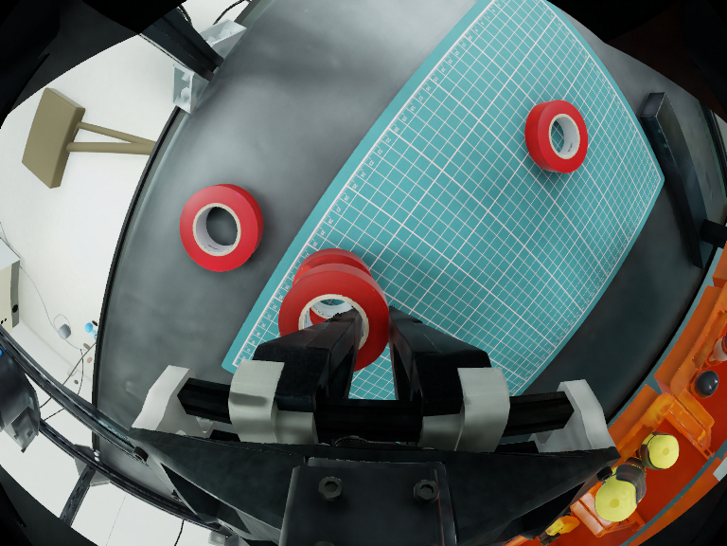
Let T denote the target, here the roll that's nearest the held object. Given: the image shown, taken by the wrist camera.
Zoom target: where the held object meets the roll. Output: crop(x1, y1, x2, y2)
crop(260, 220, 450, 410)
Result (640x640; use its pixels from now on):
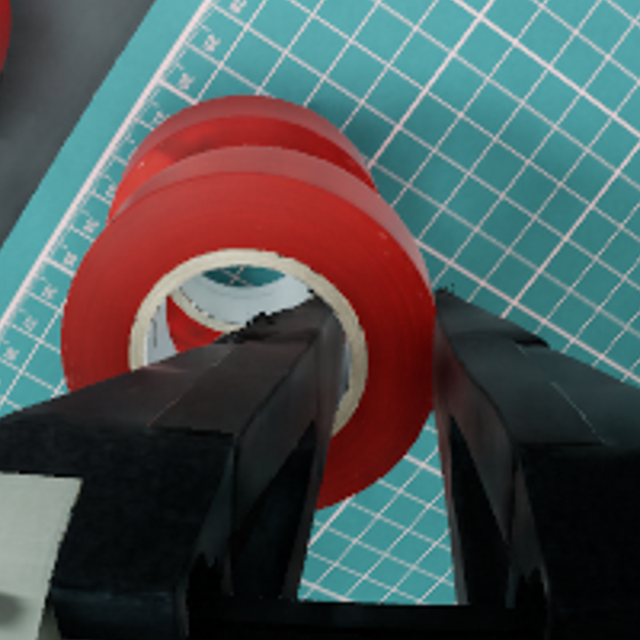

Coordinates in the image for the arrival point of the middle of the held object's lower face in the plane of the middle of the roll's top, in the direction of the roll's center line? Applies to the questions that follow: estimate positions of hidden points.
(253, 229)

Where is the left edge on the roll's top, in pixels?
(100, 264)

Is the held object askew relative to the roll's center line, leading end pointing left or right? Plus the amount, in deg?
6 degrees right

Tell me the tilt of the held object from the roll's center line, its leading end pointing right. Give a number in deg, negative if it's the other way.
6

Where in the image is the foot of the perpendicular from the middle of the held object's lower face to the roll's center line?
(250, 348)

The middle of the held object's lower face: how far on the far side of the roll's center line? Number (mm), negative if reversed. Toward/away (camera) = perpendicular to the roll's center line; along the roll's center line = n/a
-6.5

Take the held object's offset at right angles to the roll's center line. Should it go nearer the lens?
No

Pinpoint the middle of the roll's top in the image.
(246, 258)

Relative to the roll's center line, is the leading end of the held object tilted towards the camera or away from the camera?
away

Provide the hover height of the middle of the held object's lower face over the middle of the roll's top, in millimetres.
37.7
